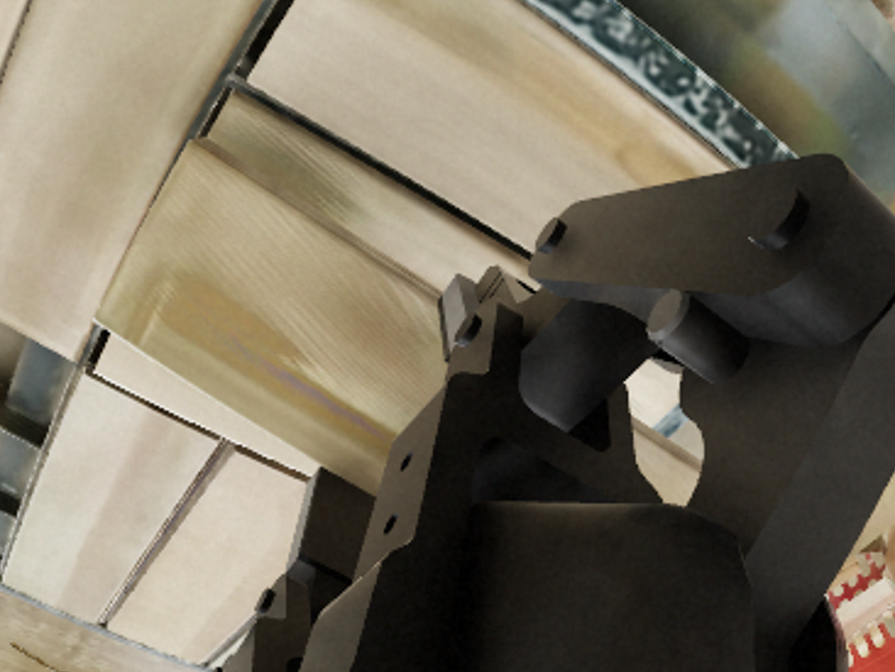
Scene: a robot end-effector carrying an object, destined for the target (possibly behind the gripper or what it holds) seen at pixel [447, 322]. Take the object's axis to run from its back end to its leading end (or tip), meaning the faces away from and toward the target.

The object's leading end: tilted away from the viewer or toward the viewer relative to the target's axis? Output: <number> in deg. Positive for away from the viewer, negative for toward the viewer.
18
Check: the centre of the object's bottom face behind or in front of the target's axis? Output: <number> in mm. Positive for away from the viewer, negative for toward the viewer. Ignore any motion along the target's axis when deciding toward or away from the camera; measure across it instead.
2.4
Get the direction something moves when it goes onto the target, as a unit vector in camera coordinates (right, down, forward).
[-0.03, -0.54, 0.84]
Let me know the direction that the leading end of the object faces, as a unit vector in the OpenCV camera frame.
[-0.02, -0.25, 0.97]
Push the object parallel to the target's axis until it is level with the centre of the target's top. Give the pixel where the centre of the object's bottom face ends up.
(433, 330)
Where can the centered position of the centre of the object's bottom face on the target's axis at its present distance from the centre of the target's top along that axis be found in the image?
(453, 394)
